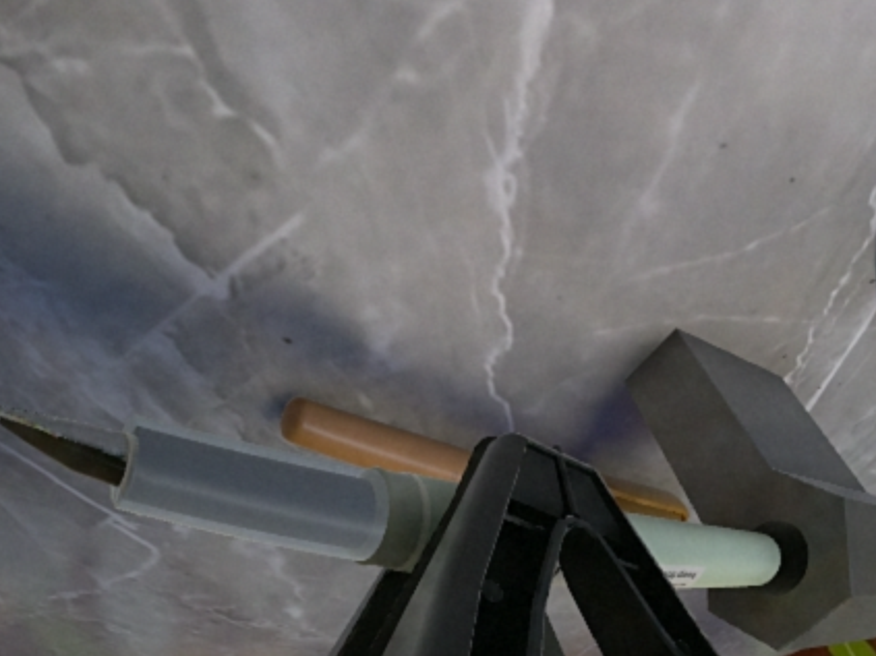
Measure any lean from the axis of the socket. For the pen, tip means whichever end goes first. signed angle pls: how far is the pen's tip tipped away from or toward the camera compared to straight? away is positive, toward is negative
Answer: -2.9°
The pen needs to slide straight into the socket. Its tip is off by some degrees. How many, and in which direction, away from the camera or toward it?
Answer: 2.9 degrees, toward the camera.
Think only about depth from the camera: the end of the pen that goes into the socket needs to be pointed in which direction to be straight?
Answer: Away from the camera
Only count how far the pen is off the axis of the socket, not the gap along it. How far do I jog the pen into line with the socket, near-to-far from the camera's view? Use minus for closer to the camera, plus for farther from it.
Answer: -2.1 mm
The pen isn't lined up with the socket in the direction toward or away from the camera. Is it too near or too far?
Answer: Too far
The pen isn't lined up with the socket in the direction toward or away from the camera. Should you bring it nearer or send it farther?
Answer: Nearer
